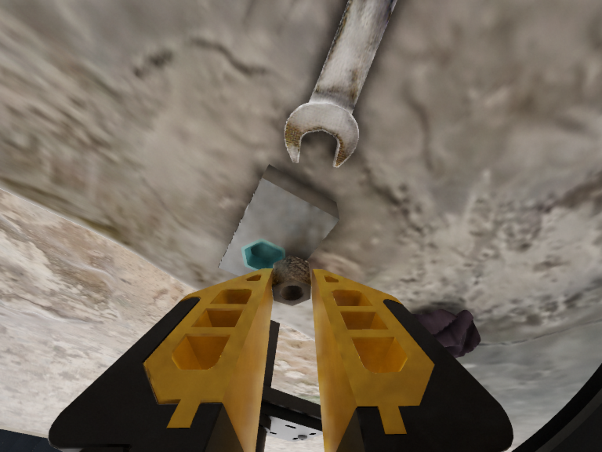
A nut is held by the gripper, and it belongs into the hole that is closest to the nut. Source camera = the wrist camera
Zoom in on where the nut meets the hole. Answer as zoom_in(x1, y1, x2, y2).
zoom_in(190, 170, 370, 350)
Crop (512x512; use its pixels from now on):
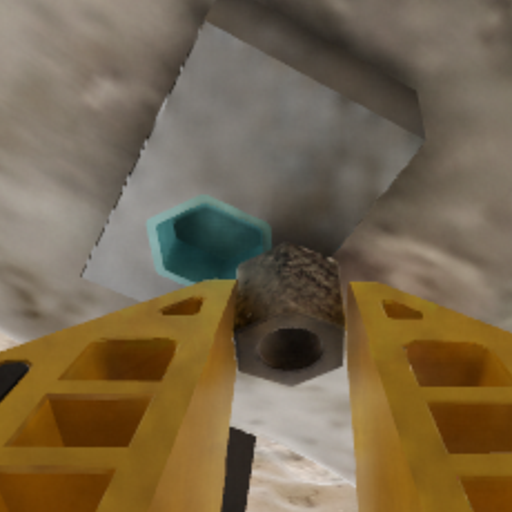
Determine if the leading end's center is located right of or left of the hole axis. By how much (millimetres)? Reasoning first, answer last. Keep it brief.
Leading end at (288, 283), hole at (211, 249)
Gap along the axis ≈ 2.9 mm
Pushed straight in, it lands at (290, 272)
Its miss has a component of 81.7 px right
Scale that way ≈ 5.64 px/mm
Offset = 81.7 / 5.64 = 14.5 mm
Answer: Right, 14.5 mm
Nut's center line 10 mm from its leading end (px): (290, 329)
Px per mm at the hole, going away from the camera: 4.2
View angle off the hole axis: 44°
